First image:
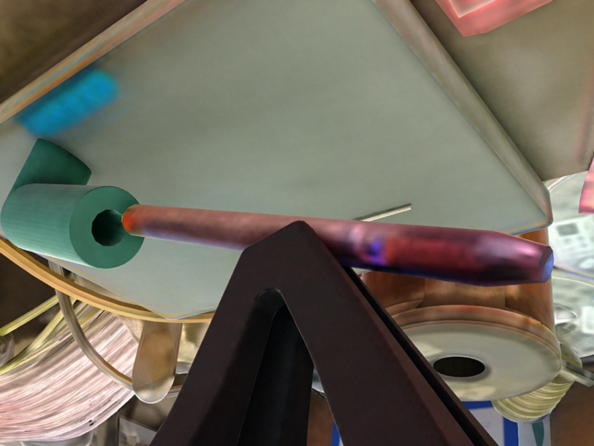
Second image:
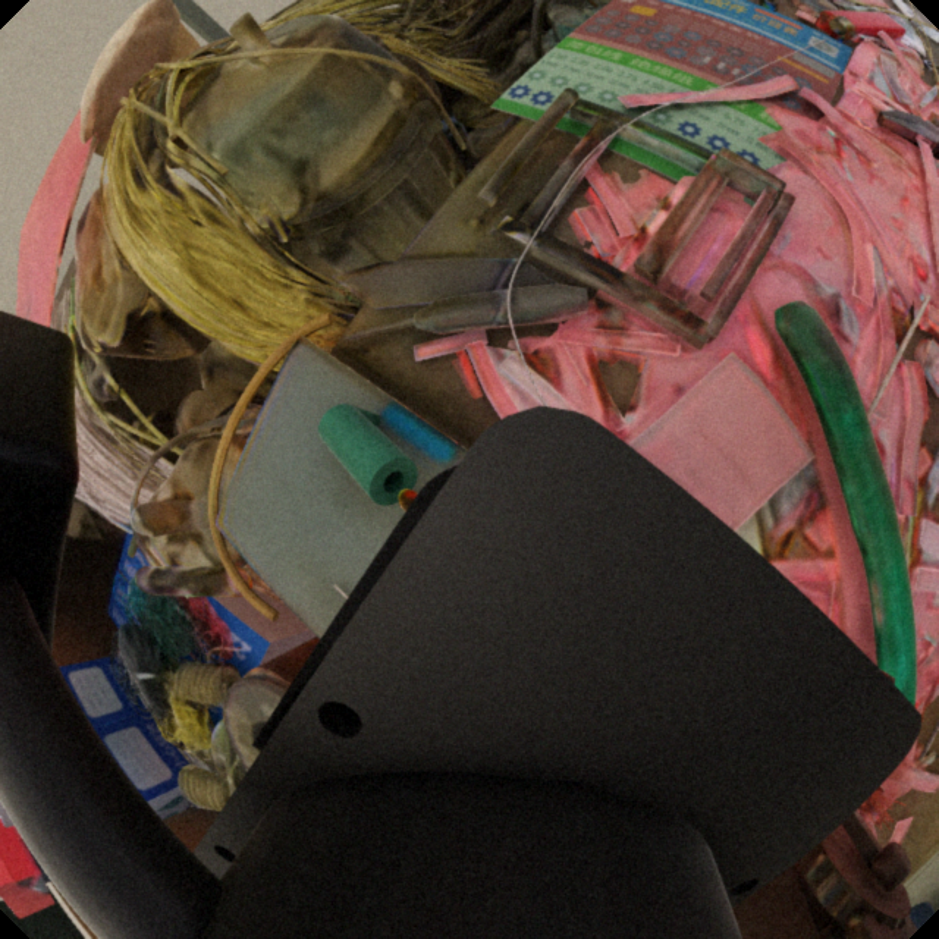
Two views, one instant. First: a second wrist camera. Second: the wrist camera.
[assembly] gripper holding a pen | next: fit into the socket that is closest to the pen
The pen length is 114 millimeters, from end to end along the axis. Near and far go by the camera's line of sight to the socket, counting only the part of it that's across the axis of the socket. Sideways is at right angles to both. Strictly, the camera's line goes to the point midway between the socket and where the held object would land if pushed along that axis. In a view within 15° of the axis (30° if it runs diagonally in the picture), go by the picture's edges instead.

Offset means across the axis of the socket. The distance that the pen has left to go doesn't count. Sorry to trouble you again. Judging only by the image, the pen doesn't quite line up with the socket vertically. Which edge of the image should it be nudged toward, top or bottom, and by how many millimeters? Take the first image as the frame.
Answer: Bottom, 3.1 mm
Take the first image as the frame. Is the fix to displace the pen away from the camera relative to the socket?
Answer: No
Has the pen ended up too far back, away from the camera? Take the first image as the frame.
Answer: Yes
